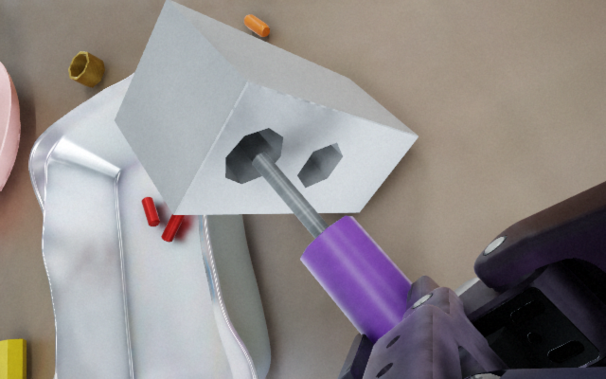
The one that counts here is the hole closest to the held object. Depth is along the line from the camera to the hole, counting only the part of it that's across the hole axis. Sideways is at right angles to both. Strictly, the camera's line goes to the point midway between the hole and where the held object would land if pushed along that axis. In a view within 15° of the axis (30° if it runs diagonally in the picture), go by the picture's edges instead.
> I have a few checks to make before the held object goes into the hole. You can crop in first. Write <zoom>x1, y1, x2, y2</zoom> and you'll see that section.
<zoom>140, 20, 470, 350</zoom>
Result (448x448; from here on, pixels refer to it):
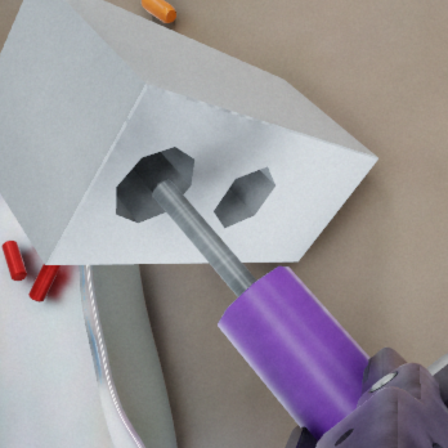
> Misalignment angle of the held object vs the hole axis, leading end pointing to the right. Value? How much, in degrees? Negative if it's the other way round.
0
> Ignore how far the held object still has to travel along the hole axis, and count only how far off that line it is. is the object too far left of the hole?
no
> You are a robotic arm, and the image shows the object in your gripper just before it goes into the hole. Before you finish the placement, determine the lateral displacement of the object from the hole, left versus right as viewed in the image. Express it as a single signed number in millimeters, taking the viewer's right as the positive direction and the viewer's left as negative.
+0.8 mm
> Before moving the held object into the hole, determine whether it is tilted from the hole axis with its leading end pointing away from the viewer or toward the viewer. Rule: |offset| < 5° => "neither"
Toward
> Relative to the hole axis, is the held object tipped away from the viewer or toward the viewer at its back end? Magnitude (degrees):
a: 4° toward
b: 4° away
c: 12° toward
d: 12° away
d
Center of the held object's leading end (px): (160, 186)
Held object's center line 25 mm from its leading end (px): (223, 260)
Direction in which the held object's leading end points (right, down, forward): [-0.63, -0.72, 0.29]
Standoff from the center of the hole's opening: 1.1 mm
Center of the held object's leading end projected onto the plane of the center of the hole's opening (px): (157, 183)
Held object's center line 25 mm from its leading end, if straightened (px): (217, 253)
